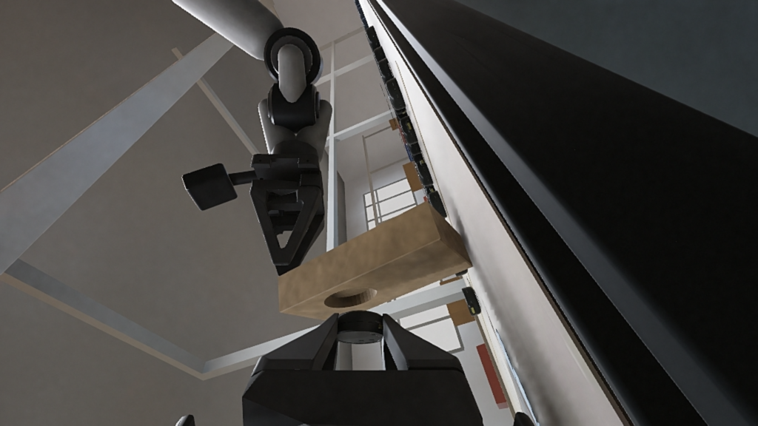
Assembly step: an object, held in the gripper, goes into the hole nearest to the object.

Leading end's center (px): [359, 315]
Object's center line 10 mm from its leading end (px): [359, 333]
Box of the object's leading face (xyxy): [337, 307, 381, 321]
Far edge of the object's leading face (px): [360, 321]
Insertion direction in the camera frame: [-0.21, -0.82, 0.54]
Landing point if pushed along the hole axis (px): [354, 285]
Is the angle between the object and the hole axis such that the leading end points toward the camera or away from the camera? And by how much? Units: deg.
Away, 1°
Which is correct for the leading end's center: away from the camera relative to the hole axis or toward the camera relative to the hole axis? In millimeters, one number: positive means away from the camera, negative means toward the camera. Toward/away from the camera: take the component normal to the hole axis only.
-20.5
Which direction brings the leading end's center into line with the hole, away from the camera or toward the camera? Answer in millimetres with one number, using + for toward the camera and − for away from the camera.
-20.5
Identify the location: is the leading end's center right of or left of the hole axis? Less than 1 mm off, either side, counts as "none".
Right
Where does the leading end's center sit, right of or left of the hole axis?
Right
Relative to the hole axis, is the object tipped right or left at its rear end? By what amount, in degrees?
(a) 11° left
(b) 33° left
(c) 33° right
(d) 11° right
a
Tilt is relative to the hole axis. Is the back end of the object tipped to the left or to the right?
left
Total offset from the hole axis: 20.8 mm
